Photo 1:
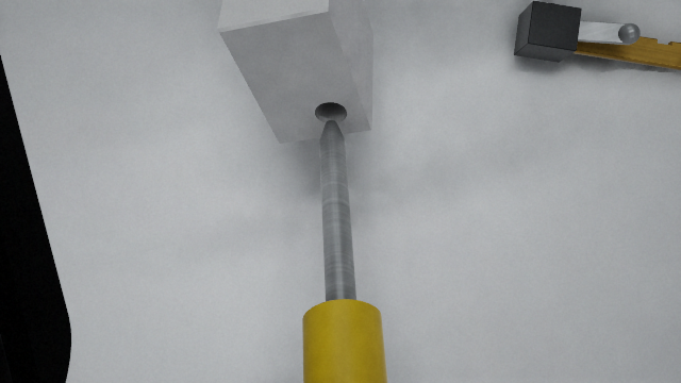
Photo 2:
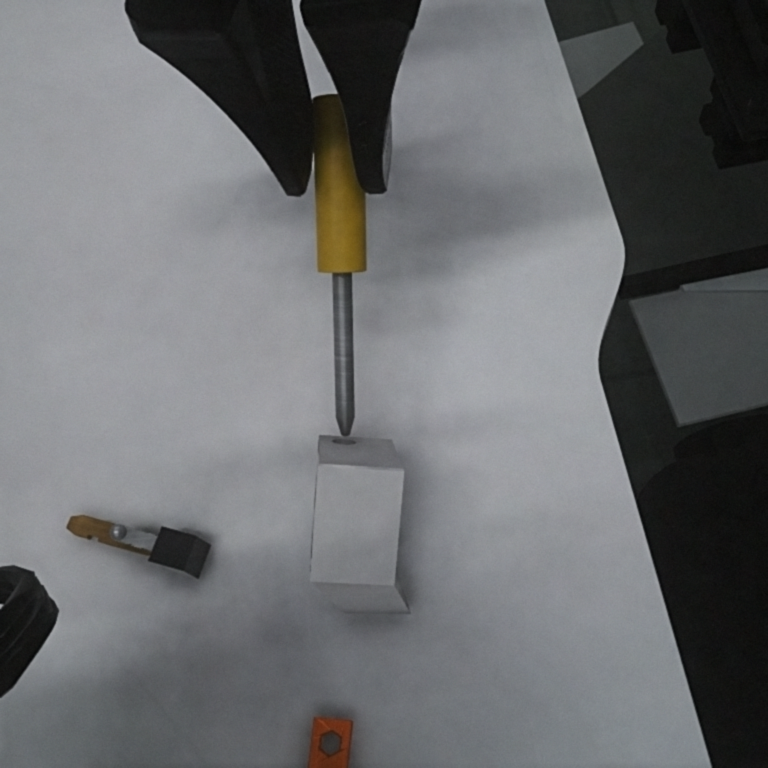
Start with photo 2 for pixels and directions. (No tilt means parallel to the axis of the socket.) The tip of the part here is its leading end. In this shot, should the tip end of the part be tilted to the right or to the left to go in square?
It should be tilted to the left.
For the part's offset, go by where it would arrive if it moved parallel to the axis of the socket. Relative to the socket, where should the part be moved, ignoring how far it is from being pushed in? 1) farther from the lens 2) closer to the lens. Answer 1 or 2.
2
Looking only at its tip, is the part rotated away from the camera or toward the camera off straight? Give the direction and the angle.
Away from the camera, 2°
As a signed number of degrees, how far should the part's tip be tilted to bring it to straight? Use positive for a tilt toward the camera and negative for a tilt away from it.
+2°
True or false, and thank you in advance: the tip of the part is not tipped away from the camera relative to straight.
False
